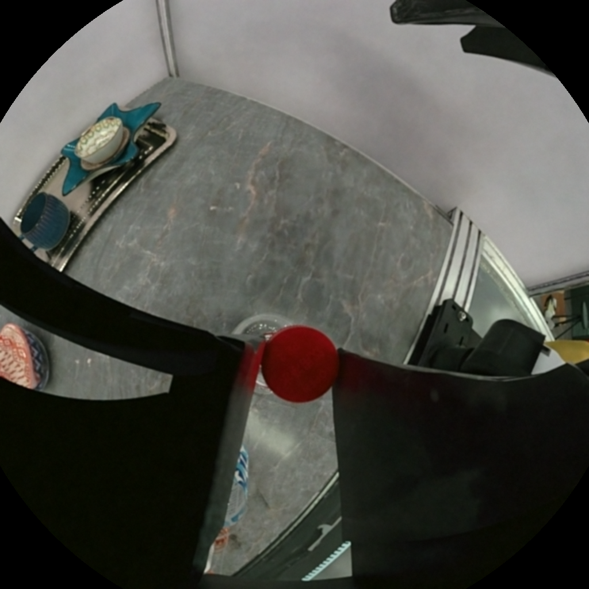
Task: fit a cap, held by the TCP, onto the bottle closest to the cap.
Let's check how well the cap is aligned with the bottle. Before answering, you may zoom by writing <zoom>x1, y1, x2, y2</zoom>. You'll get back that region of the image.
<zoom>190, 230, 360, 400</zoom>
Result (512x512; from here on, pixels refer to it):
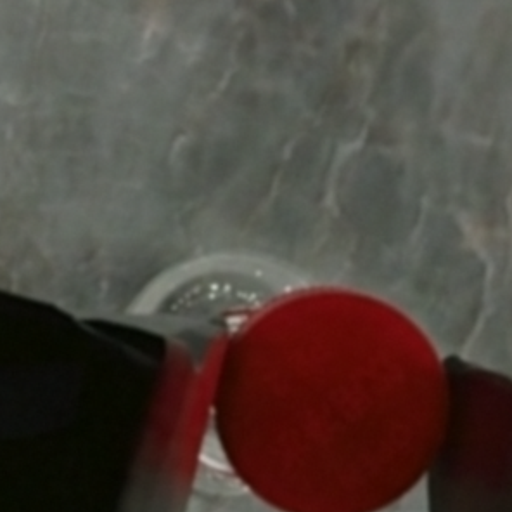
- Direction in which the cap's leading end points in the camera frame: [-0.11, 0.12, 0.99]
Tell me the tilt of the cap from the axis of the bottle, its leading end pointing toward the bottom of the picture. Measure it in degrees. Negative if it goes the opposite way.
-3
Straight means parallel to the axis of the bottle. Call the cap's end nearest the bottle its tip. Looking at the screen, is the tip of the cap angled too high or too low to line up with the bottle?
Too high
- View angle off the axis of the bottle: 8°
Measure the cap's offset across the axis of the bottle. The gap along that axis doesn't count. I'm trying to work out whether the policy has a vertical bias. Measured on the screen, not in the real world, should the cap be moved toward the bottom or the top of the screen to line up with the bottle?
Bottom
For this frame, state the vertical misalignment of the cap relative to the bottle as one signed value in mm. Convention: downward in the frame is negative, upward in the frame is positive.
+2.5 mm
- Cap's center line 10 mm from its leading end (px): (334, 410)
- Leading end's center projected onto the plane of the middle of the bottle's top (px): (313, 389)
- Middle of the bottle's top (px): (254, 408)
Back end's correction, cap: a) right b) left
a
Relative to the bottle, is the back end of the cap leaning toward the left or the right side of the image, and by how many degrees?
Toward the left side, 2 degrees
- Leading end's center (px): (323, 396)
